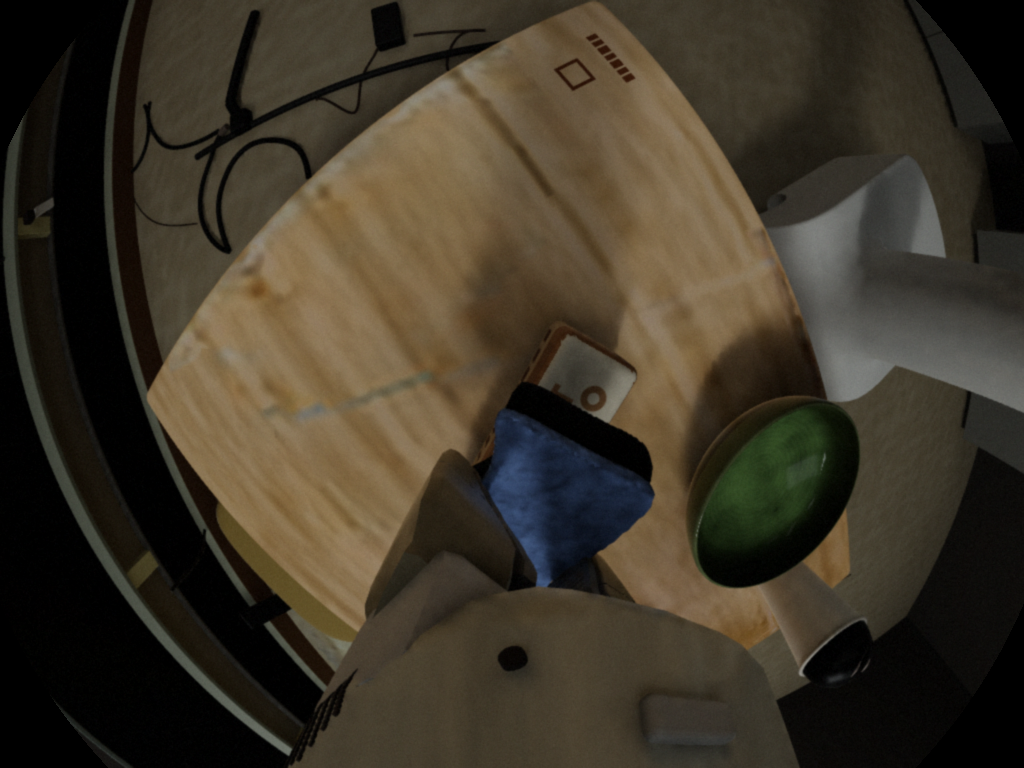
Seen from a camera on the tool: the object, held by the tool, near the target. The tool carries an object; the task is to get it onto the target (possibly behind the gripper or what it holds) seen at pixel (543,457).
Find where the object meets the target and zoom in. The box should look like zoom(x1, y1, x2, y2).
zoom(340, 250, 800, 710)
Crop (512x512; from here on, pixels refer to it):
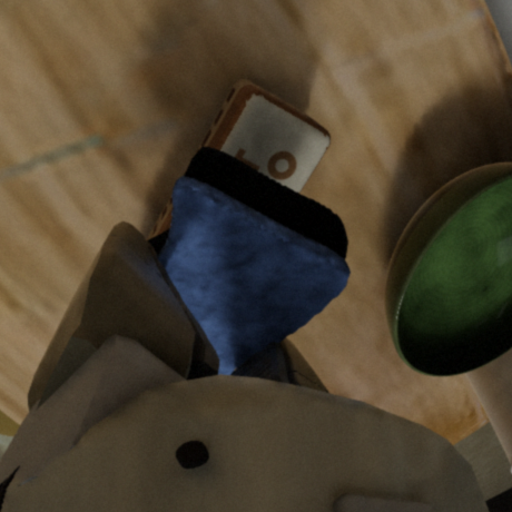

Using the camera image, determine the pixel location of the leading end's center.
[215, 260]

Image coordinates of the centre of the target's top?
[226, 230]

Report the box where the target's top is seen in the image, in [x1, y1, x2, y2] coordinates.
[132, 96, 331, 333]

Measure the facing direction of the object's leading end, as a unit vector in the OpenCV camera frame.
[0.26, -0.33, 0.91]

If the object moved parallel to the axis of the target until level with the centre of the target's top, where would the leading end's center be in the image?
[210, 223]

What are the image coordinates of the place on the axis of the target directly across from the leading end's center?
[233, 268]

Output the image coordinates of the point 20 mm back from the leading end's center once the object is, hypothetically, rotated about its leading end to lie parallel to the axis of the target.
[218, 283]

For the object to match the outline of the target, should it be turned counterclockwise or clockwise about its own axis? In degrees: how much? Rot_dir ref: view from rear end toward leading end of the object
0.7° clockwise

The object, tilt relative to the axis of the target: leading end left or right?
Right

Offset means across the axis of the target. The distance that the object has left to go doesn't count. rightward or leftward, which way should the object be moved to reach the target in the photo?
rightward

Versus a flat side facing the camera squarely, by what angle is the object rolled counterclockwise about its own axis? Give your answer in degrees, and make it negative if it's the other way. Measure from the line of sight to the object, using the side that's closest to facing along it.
-11.1

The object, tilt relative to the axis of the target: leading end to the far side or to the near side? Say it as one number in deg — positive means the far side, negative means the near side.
-0.4

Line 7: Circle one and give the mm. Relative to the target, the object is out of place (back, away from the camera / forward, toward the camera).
Forward, toward the camera, 6 mm

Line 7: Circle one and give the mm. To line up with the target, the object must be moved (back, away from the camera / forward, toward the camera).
Back, away from the camera, 6 mm
